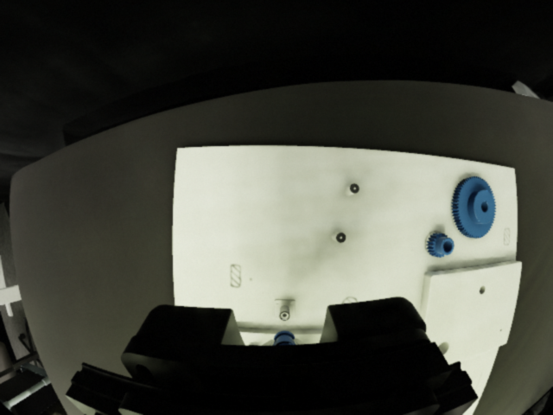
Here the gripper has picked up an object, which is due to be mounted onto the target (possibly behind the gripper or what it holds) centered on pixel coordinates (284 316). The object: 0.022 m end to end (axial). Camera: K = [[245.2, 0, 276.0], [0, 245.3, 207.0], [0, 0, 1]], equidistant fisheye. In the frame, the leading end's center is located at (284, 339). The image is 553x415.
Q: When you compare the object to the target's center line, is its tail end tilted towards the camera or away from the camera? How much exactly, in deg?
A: Hard to tell from this view: somewhere between 16° towards and 12° away. I'd look again from closer, or from another side.
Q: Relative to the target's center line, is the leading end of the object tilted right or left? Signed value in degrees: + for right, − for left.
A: -1
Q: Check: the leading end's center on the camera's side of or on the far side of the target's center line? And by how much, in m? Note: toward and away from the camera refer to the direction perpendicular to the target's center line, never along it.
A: far side, 0.0048 m
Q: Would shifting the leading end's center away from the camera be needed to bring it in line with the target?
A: no
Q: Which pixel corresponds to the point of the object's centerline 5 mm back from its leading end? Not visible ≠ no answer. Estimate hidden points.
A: (284, 342)
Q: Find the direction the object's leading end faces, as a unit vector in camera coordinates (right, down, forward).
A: [0.01, 0.04, 1.00]
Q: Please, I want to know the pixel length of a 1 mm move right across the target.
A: 1.3
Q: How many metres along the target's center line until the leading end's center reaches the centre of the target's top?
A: 0.0314 m
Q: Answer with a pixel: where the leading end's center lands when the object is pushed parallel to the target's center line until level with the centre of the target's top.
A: (284, 321)
